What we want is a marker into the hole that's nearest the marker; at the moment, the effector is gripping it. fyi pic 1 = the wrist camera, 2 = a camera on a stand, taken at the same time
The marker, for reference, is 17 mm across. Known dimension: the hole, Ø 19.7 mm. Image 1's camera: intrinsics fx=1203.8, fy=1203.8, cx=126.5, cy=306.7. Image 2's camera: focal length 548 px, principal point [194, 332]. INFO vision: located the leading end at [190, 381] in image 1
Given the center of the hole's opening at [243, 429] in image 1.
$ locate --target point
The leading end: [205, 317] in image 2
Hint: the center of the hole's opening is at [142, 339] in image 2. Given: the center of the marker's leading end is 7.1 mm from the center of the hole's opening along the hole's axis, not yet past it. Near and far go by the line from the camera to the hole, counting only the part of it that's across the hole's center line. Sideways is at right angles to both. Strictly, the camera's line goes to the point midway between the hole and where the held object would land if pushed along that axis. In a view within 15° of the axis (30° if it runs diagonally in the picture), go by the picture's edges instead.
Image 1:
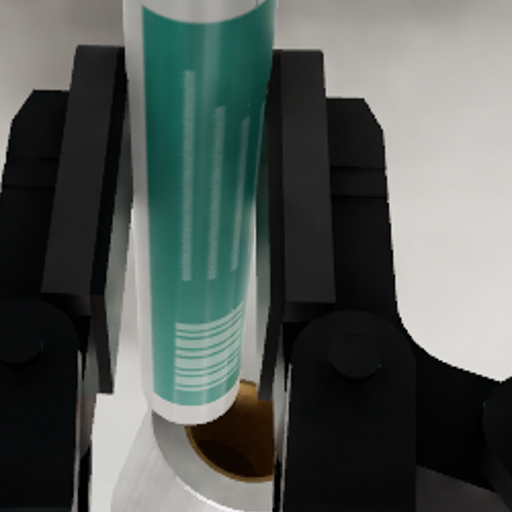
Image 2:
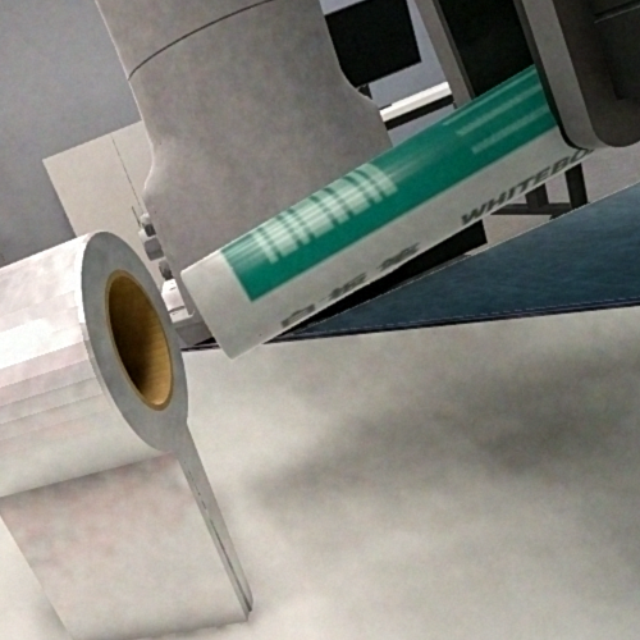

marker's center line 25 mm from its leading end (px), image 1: [192, 307]
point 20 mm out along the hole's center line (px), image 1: [279, 364]
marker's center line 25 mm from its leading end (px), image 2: [338, 240]
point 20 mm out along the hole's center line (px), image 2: [271, 297]
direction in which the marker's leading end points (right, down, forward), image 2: [-0.86, 0.50, 0.08]
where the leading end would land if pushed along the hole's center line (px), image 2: [166, 329]
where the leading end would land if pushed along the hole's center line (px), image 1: [179, 403]
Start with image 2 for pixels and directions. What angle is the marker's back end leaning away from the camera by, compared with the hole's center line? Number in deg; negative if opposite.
11
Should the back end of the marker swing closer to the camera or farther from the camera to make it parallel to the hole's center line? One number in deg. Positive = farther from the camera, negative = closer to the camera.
-11
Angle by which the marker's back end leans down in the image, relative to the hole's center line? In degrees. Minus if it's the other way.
-12
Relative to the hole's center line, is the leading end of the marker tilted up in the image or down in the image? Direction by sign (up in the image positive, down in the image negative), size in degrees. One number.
-12
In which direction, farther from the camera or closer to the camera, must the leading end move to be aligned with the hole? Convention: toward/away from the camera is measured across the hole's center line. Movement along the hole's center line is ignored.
closer
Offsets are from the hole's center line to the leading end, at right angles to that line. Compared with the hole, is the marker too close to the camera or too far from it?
Too far
